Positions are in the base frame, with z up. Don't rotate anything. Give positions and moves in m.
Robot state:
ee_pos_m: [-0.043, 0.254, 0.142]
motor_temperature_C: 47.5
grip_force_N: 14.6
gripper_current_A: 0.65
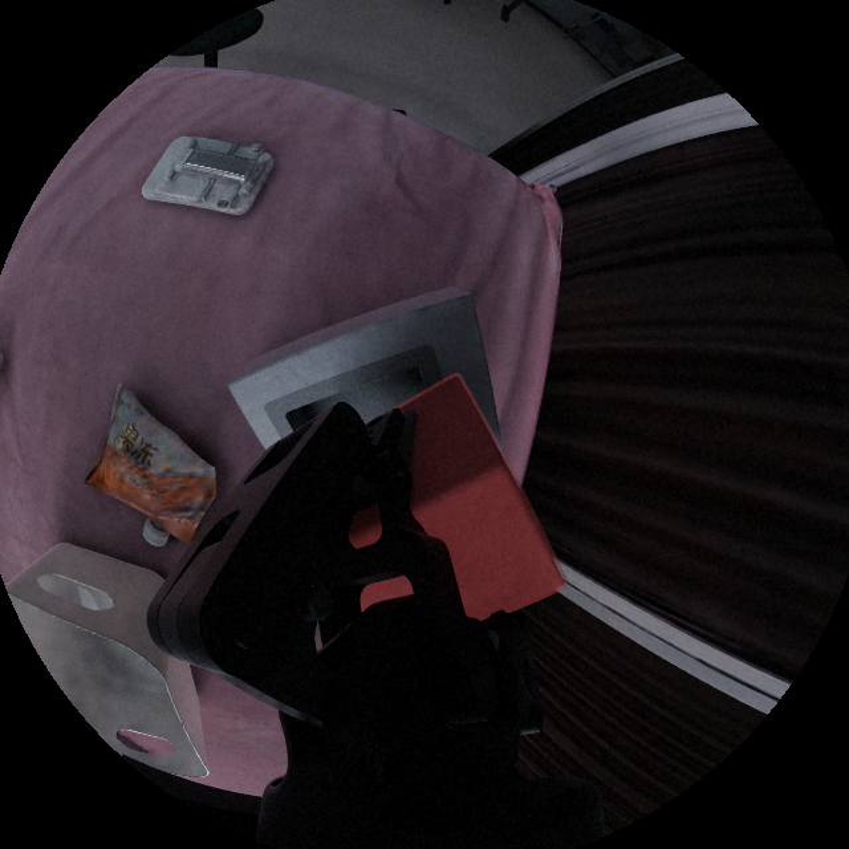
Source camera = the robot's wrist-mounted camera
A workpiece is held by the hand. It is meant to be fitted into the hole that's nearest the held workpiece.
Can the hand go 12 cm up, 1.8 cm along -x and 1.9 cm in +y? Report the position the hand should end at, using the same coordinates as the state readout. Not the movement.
[-0.061, 0.273, 0.262]

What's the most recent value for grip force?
14.6 N
